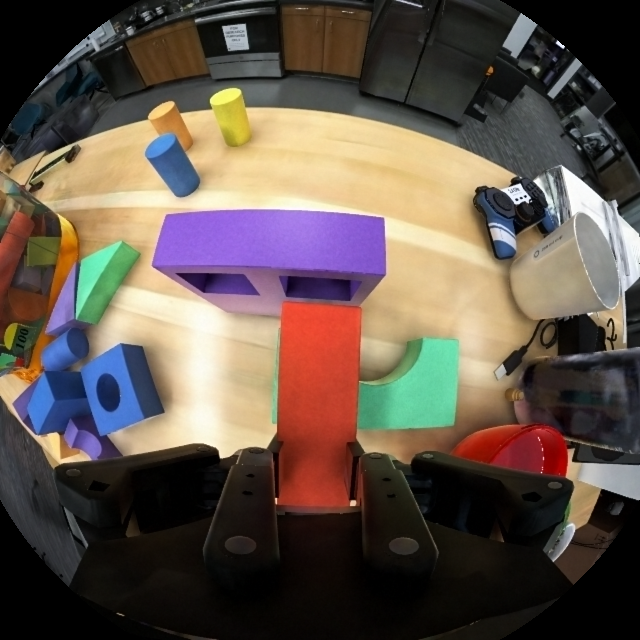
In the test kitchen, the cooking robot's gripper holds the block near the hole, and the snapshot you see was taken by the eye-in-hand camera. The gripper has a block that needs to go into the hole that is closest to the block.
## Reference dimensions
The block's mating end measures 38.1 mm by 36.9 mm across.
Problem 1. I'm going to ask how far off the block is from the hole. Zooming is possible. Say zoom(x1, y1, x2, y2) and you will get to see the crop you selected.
zoom(140, 170, 520, 550)
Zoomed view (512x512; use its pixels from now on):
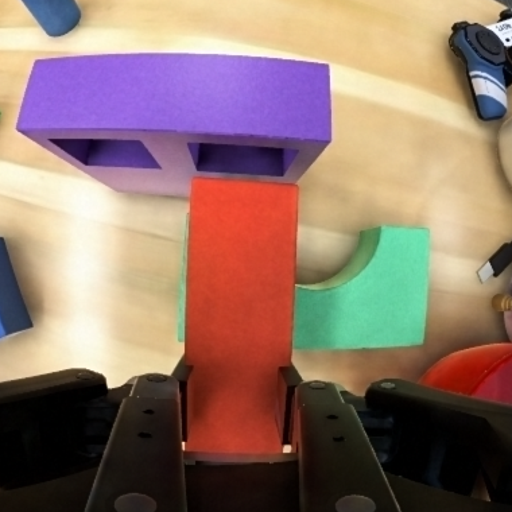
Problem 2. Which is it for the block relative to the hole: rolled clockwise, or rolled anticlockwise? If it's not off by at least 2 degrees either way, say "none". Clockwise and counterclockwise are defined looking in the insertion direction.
Clockwise
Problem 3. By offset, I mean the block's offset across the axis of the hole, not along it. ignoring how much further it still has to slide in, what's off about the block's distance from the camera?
it's too close
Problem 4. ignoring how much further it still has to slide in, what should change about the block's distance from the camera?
make it farther
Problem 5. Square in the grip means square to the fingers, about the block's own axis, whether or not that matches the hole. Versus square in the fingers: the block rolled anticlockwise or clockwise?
Clockwise
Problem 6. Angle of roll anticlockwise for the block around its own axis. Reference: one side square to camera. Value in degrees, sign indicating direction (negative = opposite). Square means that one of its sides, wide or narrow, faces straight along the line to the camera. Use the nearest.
-7
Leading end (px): x=239, y=188
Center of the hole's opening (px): x=241, y=161
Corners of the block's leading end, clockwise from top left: x=190, y=174, x=299, y=183, x=274, y=199, x=192, y=193
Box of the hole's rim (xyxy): [185, 141, 300, 176]
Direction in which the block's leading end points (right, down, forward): [0.05, -0.99, 0.14]
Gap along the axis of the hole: 11.8 mm
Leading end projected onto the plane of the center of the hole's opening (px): x=241, y=159
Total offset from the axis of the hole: 3.1 mm
